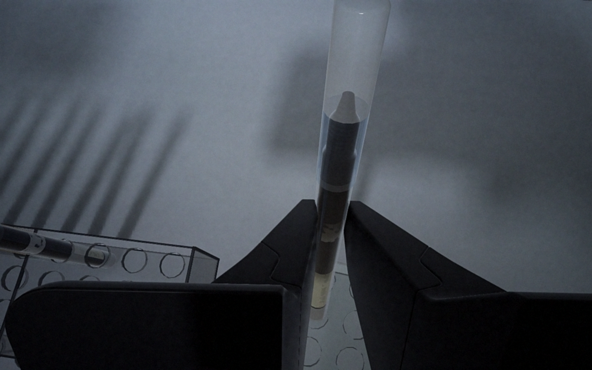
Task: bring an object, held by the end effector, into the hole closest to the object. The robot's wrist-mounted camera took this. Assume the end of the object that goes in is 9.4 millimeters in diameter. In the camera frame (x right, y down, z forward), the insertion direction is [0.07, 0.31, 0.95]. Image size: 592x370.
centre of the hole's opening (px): [314, 314]
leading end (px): [315, 310]
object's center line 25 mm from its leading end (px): [319, 284]
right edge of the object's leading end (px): [326, 311]
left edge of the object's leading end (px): [304, 310]
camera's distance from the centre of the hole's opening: 17.7 cm
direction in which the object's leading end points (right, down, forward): [-0.02, 0.66, 0.75]
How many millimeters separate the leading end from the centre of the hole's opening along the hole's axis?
Hard to tell when looking along the axis: about 0 to 16 mm. A look from the side would help.
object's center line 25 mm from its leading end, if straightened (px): [314, 311]
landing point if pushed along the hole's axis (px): [315, 310]
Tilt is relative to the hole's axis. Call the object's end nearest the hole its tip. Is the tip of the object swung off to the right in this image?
No.
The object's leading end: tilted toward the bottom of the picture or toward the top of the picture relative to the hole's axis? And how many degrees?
23 degrees down
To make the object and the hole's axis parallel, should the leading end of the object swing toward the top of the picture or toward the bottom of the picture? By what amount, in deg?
23 degrees up
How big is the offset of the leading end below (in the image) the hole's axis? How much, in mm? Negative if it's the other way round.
-1.7
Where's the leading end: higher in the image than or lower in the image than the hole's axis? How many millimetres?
1.7 mm higher
